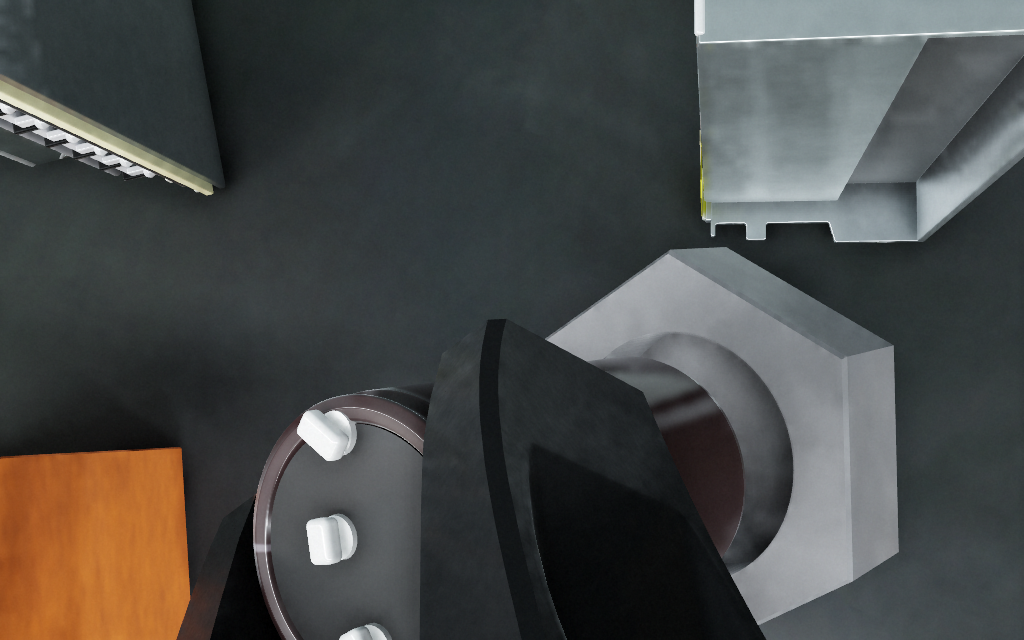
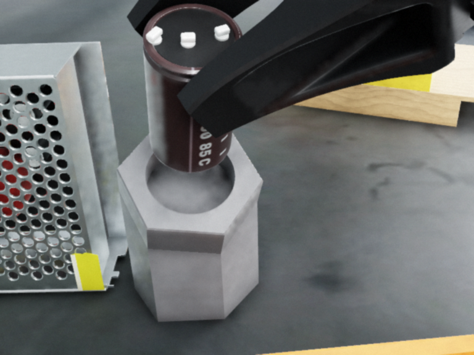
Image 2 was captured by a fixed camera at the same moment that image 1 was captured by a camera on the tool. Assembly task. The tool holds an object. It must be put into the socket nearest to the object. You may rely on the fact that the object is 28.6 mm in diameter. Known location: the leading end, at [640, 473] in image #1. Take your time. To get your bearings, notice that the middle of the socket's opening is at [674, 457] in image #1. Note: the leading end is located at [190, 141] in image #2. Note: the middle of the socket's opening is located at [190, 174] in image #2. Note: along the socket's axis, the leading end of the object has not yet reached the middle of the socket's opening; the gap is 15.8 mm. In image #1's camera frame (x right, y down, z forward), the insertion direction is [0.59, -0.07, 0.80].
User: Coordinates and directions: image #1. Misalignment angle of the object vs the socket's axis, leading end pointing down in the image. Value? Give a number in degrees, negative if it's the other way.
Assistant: 1
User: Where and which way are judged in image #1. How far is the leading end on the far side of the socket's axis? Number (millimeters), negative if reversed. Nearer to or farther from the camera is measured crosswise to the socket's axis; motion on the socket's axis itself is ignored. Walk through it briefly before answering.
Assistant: Image #1: leading end at [640, 473], socket at [674, 457]
Image #2: leading end at [190, 141], socket at [190, 174]
Let g be the gap along the axis, d the offset away from image #1's camera, and s the offset downward in image #1
s ≈ 0.6 mm
In image #1 it looks 4.5 mm out along the axis: 0.51 g + 0.86 d = 4.5
In image #2 it looks 11.9 mm out along the axis: 0.53 g - 0.8 d + 0.28 s = 11.9
Solving: g = 15.8 mm, d = -4.2 mm
Final answer: -4.2
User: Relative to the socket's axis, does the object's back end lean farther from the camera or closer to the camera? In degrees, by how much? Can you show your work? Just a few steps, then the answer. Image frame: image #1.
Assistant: Leading end at [640, 473]
50 mm back along its center line: [359, 555]
If it were straight, that would be at [351, 568]
The difference has a component of 10.4 px closer to the camera
At about 8.01 px/mm, that's 10.4 / 8.01 = 1.3 mm
Its back end leans asin(1.3 / 50) = 1° that way, so its leading end points farther from the camera
Final answer: 1° closer
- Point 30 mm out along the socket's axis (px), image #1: [545, 498]
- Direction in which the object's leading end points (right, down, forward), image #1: [0.58, -0.04, 0.81]
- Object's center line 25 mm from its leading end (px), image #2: [191, 94]
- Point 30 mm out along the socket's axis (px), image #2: [194, 126]
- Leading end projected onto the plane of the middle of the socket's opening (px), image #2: [189, 165]
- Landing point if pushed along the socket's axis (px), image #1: [702, 453]
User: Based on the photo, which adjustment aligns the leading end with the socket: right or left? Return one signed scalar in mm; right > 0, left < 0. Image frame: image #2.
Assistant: 0.8
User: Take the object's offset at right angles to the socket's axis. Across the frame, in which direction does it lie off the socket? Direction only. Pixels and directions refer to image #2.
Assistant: left
